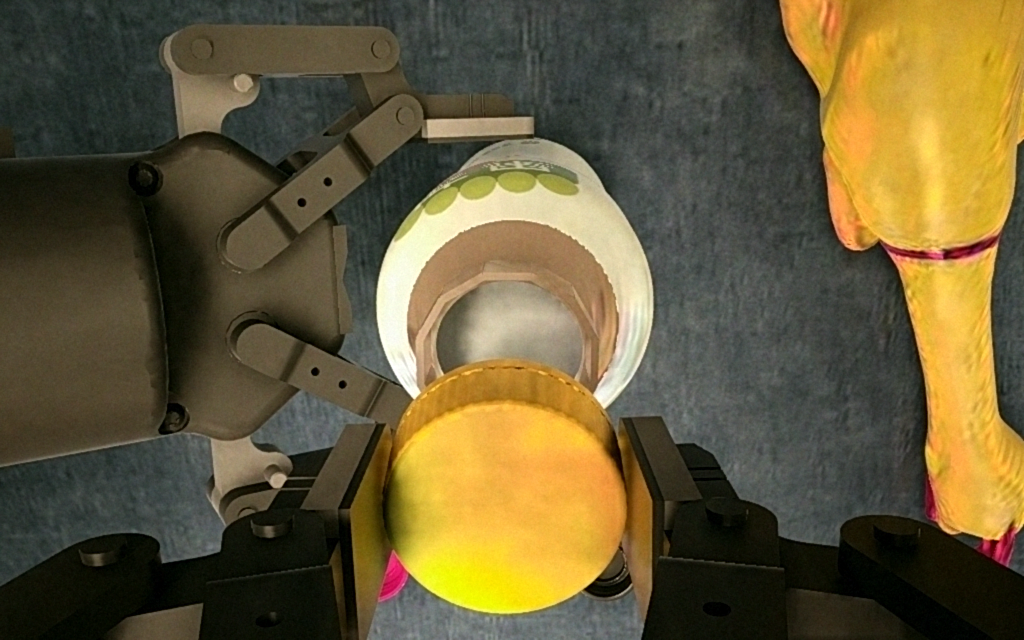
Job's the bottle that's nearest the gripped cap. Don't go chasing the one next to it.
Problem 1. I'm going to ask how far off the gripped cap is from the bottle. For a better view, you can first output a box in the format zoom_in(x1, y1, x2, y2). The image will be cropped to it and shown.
zoom_in(280, 90, 800, 610)
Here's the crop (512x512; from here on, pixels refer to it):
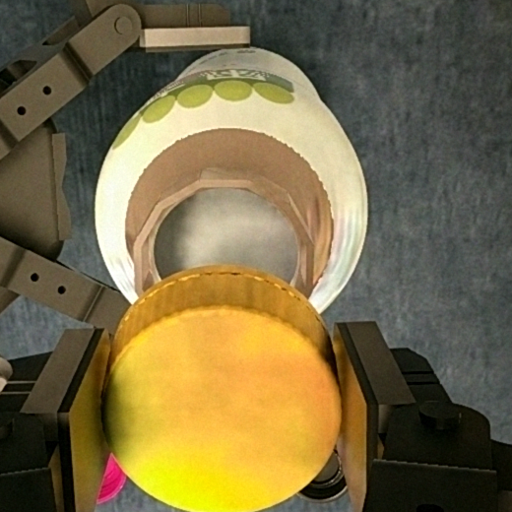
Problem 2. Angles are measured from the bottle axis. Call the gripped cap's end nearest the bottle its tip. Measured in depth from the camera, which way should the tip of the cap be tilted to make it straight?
Away from the camera
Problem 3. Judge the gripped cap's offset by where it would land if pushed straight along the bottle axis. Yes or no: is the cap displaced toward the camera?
No
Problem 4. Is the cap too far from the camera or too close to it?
Too far from the camera, by 15 mm.
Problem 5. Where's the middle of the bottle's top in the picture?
(224, 268)
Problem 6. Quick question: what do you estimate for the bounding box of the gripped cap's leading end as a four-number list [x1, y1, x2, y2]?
[110, 263, 333, 460]
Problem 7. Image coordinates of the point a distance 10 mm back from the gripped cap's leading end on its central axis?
(221, 396)
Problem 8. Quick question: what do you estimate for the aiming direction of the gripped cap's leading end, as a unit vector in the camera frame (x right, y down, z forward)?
[0.01, -0.35, 0.94]
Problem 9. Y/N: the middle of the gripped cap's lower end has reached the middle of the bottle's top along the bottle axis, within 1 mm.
No
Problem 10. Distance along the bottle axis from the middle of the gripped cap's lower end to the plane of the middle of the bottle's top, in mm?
10 mm
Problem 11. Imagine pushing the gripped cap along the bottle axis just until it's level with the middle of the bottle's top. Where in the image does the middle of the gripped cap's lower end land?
(223, 346)
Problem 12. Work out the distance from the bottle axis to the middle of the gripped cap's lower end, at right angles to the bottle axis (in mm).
15 mm
